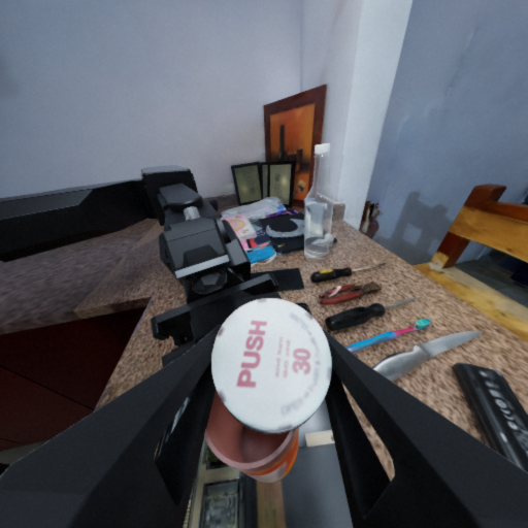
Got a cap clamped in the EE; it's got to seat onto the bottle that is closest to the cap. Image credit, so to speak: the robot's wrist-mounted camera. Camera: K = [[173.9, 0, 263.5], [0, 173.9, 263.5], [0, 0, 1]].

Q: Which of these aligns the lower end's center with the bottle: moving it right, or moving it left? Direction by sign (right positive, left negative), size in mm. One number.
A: -15.2
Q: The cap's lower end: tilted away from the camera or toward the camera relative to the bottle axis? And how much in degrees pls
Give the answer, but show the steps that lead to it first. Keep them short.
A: Lower end at x=270, y=357
10 mm back along its center line: x=270, y=351
If it were straight, that would be at x=268, y=347
The difference has a component of 4.5 px toward the camera
At about 1.96 px/mm, that's 4.5 / 1.96 = 2.3 mm
Its top leans asin(2.3 / 10) = 13° that way, so its lower end points away from the camera
Answer: away, 13°
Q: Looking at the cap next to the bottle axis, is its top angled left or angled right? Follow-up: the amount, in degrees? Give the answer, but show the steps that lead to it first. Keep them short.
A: Lower end at x=270, y=357
10 mm back along its center line: x=270, y=351
If it were straight, that would be at x=268, y=347
The difference has a component of 0.4 px right
At about 2.02 px/mm, that's 0.4 / 2.02 = 0.2 mm
Its top leans asin(0.2 / 10) = 1° that way, so its lower end points left
Answer: right, 1°
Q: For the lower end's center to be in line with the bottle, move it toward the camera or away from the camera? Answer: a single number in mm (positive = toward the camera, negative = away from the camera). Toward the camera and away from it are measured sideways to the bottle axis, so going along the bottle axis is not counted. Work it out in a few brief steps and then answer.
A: Lower end at x=270, y=357, bottle at x=250, y=393
Gap along the axis ≈ 8.6 mm
Pushed straight on, it lands at x=272, y=364
Its miss has a component of 18.3 px away from the camera
Scale that way ≈ 2.03 px/mm
Offset = 18.3 / 2.03 = 9.0 mm
Answer: +9.0
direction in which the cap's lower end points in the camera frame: [0.02, 0.67, 0.74]
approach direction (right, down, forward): [0.11, 0.81, 0.58]
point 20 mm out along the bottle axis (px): x=242, y=376
